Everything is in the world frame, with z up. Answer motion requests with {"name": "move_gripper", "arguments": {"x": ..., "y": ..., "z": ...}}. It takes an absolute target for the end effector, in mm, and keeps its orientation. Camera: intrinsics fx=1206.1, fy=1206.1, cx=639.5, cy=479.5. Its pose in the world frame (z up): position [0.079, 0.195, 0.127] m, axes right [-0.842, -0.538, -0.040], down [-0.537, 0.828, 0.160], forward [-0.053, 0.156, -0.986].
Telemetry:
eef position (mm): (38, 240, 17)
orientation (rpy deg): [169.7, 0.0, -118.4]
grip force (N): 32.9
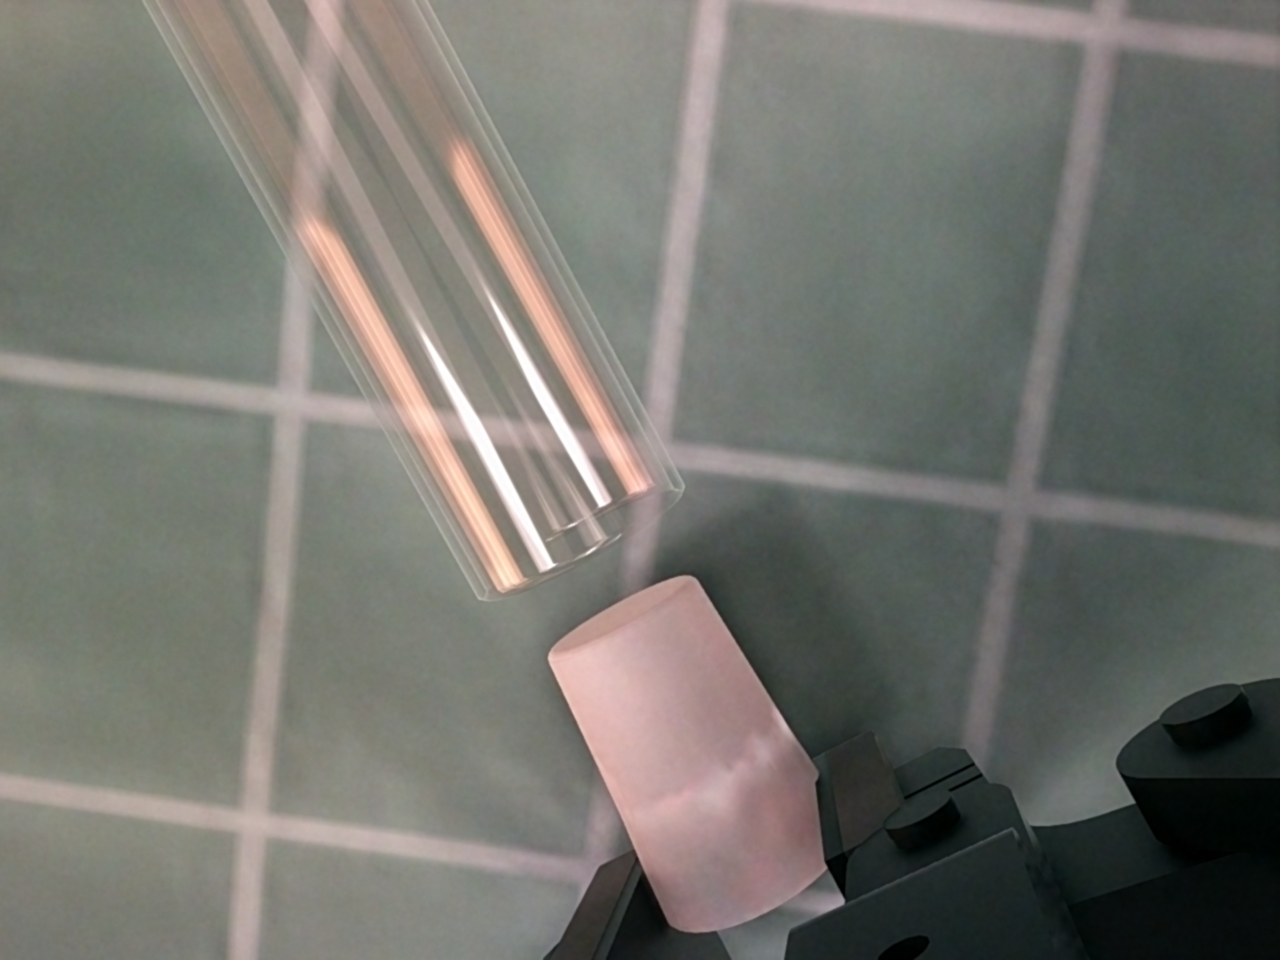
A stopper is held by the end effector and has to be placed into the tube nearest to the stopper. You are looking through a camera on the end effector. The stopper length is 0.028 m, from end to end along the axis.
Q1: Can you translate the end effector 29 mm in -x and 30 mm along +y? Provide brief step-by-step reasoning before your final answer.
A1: Now at (38, 240, 17)
Move by (-29, 30, 0)
x: 38 - 29 = 9
y: 240 + 30 = 270
z: 17 + 0 = 17
Final answer: {"name": "move_gripper", "arguments": {"x": 9, "y": 270, "z": 17}}
